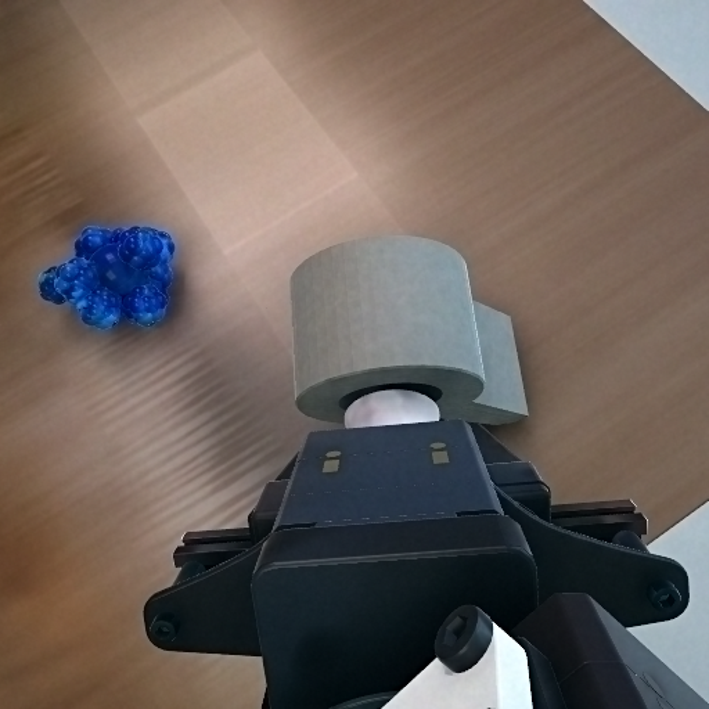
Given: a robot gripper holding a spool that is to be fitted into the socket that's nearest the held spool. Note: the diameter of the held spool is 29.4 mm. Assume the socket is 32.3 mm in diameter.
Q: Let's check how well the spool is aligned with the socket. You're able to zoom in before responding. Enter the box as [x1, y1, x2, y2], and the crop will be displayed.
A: [300, 310, 480, 490]
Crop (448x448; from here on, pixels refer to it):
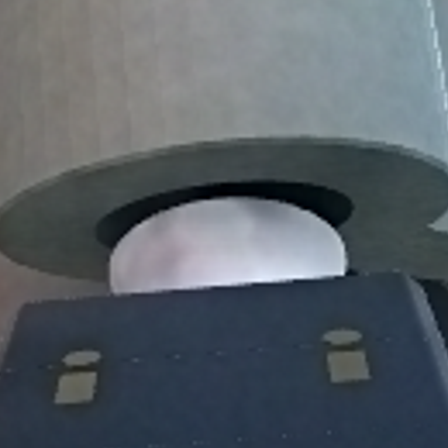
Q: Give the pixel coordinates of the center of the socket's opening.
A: (223, 222)
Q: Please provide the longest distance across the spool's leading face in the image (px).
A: 236 px
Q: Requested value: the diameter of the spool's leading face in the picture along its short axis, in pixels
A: 127 px
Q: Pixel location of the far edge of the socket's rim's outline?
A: (227, 256)
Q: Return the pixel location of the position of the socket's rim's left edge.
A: (94, 235)
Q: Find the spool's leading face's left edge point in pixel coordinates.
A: (109, 273)
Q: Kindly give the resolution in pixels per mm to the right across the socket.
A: 8.1
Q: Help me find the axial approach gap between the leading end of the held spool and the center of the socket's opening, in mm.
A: 4.5 mm
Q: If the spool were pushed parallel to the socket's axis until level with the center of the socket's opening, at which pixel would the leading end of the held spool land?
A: (223, 228)
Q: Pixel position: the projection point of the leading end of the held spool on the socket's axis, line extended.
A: (227, 257)
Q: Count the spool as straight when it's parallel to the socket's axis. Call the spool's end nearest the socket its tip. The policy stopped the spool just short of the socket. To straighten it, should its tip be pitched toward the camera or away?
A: Its tip should be pitched toward the camera.
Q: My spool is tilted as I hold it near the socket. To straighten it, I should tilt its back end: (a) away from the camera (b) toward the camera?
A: a
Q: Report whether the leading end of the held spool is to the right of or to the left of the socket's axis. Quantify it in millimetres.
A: left, 0.1 mm
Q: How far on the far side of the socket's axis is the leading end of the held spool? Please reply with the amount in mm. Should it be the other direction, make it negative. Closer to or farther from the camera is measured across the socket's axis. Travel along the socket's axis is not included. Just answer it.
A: 2.5
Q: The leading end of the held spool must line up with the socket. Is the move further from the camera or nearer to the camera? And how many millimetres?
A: nearer, 2.5 mm
